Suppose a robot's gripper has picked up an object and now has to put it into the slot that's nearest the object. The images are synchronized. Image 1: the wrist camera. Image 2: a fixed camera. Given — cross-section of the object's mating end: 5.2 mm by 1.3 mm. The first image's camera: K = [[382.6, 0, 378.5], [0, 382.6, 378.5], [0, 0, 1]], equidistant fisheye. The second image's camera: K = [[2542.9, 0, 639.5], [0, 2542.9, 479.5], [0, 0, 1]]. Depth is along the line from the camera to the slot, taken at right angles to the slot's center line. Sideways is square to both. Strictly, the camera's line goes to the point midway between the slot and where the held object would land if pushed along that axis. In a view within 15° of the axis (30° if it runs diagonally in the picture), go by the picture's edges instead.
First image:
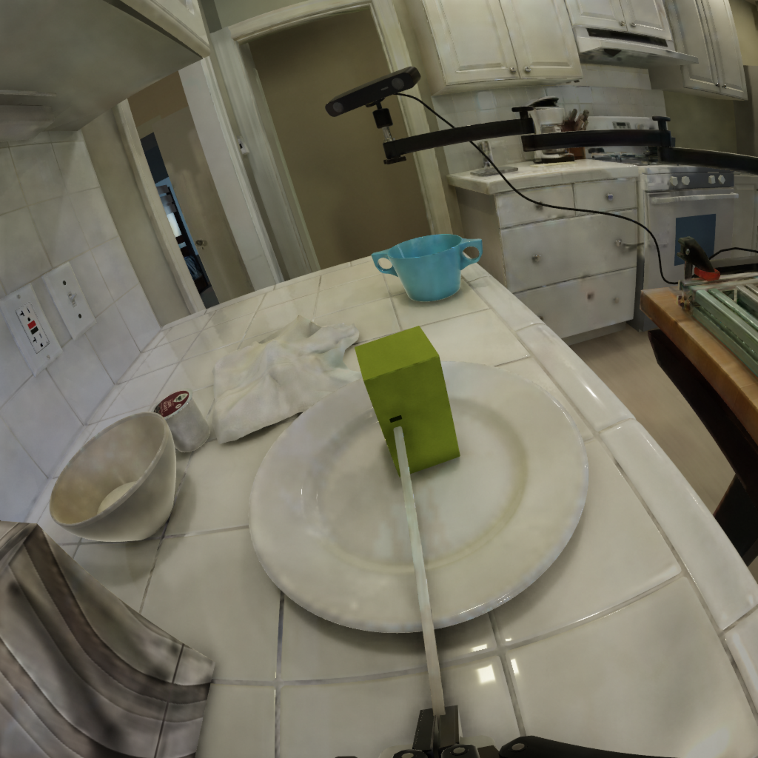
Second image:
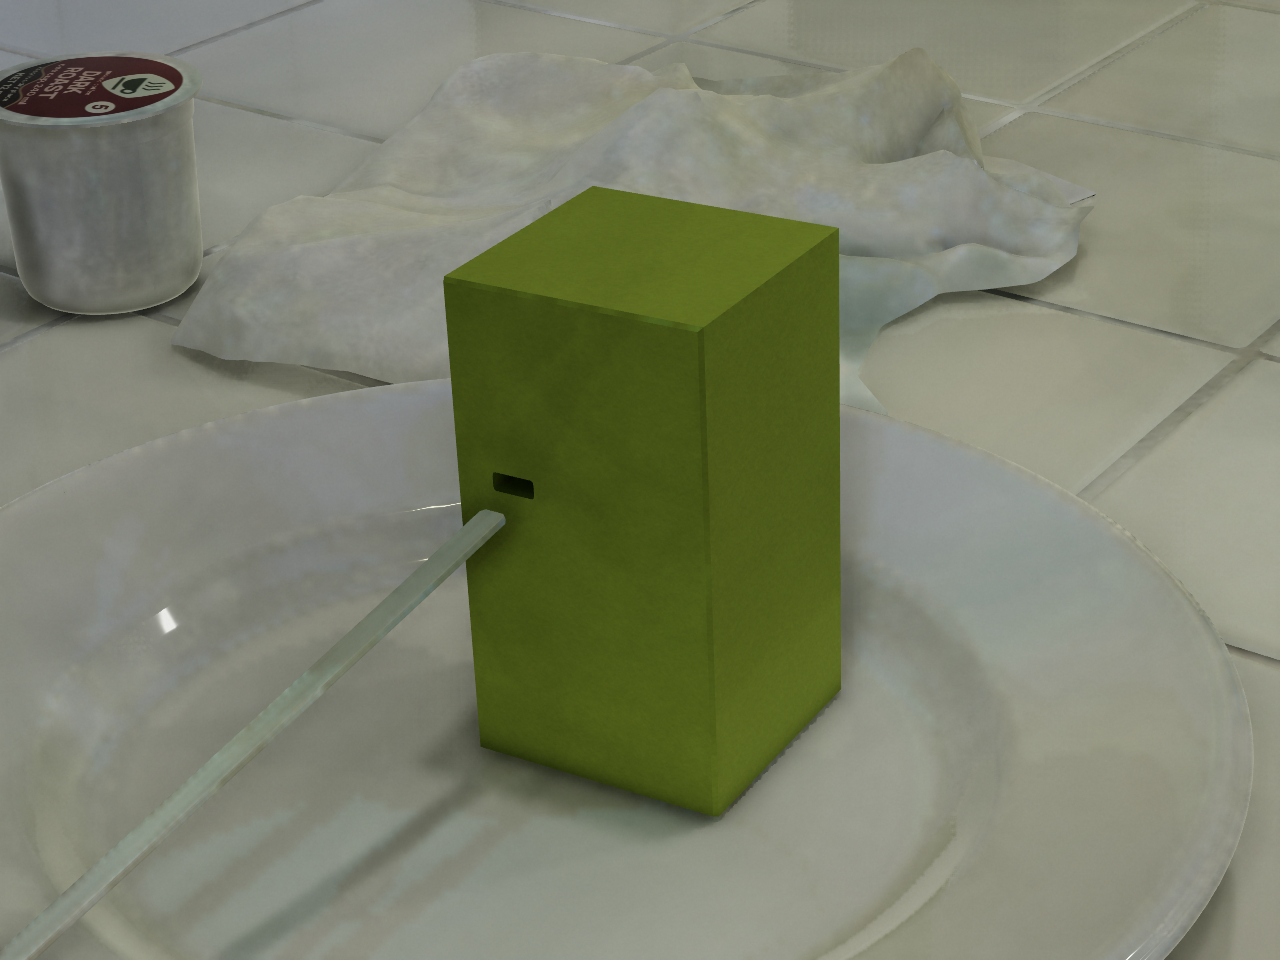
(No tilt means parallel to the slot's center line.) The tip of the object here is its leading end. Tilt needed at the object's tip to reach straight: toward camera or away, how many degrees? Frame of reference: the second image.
Away, 16°
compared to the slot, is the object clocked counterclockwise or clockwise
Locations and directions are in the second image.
counterclockwise
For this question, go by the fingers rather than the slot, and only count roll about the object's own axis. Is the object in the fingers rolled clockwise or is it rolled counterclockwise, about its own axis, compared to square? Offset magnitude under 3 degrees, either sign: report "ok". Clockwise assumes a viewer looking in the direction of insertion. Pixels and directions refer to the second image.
counterclockwise
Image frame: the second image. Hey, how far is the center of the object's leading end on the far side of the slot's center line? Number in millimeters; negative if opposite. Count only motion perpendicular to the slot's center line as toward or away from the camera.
2
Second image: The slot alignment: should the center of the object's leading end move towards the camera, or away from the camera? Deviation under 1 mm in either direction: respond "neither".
towards
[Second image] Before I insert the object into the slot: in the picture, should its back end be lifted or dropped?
Lifted
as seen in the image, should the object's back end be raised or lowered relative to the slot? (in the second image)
it should be raised.
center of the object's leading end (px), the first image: [397, 427]
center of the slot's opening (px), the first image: [395, 418]
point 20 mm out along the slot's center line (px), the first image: [403, 442]
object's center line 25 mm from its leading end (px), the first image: [403, 466]
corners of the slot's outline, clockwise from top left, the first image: [389, 419], [401, 414], [402, 418], [390, 422]
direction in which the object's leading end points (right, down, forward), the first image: [-0.09, -0.73, 0.68]
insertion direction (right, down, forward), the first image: [-0.17, -0.51, 0.84]
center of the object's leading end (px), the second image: [495, 514]
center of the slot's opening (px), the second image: [513, 485]
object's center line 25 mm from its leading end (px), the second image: [378, 621]
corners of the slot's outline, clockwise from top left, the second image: [492, 471], [533, 481], [534, 500], [493, 490]
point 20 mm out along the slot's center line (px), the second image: [432, 545]
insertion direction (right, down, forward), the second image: [0.51, -0.41, 0.76]
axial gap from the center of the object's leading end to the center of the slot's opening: 4 mm
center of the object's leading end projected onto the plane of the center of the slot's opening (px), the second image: [510, 503]
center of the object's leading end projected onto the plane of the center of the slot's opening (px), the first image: [396, 423]
